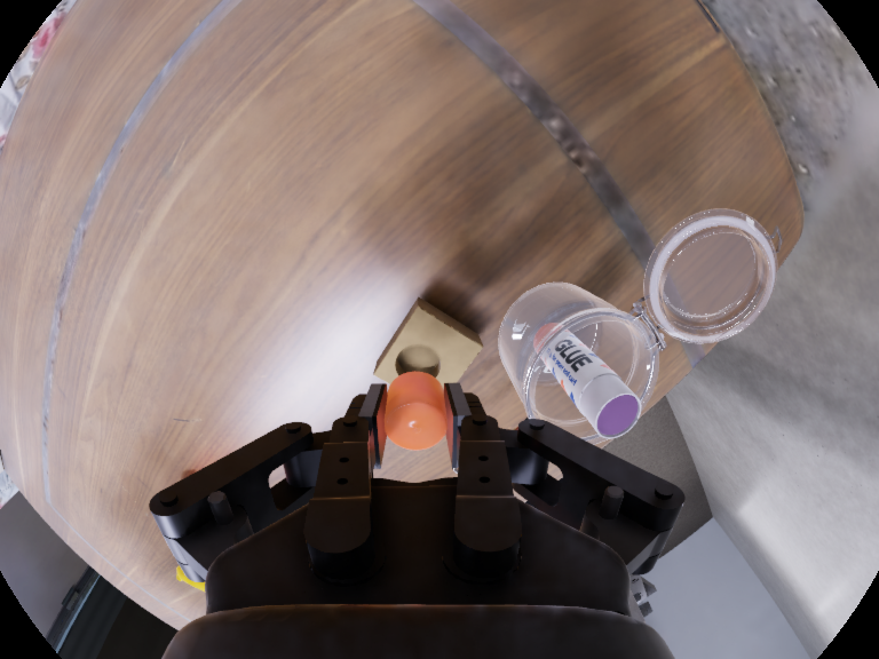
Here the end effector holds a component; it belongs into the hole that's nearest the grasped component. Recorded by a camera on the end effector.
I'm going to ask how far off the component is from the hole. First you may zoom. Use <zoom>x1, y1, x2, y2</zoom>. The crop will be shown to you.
<zoom>310, 260, 500, 450</zoom>
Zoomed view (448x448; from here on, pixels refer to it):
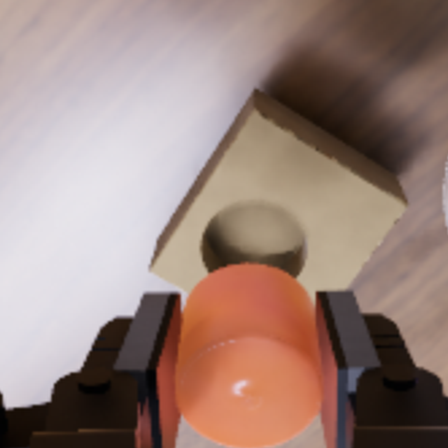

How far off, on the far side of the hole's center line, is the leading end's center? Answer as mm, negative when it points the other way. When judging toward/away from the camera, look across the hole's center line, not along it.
-8.0

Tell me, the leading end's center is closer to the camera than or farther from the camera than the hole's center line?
closer
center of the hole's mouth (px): (254, 249)
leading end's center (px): (249, 322)
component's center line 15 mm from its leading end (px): (249, 364)
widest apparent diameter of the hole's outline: 107 px
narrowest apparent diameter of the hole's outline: 96 px
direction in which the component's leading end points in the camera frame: [-0.06, -0.35, 0.93]
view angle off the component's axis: 31.7 degrees
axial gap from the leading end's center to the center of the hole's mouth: 51.5 mm
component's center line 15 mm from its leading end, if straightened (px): (248, 362)
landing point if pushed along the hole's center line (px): (252, 221)
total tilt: 1.5 degrees
